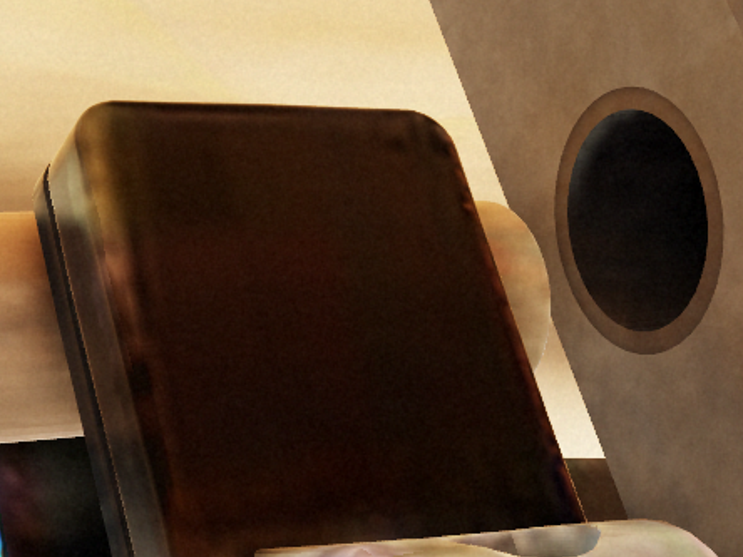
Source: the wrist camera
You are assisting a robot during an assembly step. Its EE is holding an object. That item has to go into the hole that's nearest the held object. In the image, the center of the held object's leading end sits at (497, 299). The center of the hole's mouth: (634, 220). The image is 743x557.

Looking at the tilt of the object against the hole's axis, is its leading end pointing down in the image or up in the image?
down
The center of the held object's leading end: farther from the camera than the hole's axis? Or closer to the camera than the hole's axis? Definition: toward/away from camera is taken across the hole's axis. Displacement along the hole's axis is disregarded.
farther
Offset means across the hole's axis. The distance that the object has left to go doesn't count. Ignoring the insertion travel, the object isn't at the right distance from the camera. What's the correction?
Bring it closer to the camera.
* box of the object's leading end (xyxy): [443, 200, 557, 398]
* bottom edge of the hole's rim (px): (645, 332)
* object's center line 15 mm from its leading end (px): (273, 310)
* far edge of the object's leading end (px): (443, 302)
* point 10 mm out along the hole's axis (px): (494, 230)
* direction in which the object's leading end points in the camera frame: [0.85, 0.02, 0.53]
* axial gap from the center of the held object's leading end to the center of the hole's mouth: 6.8 mm
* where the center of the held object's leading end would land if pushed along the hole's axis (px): (589, 290)
